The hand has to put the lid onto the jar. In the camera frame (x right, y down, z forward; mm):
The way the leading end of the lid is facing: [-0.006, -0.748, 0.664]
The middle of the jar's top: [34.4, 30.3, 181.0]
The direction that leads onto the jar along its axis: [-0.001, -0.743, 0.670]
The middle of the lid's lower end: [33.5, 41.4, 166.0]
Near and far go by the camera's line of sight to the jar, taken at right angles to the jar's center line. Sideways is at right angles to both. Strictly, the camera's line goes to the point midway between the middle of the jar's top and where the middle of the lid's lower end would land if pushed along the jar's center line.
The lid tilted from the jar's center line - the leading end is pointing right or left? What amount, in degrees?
0 degrees

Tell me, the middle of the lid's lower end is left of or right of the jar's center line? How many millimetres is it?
0.1 mm left

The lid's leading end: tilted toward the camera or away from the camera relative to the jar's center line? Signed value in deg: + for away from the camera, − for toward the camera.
-1

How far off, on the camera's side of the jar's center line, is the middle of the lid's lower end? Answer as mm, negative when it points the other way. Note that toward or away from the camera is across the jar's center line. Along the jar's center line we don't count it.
3.8
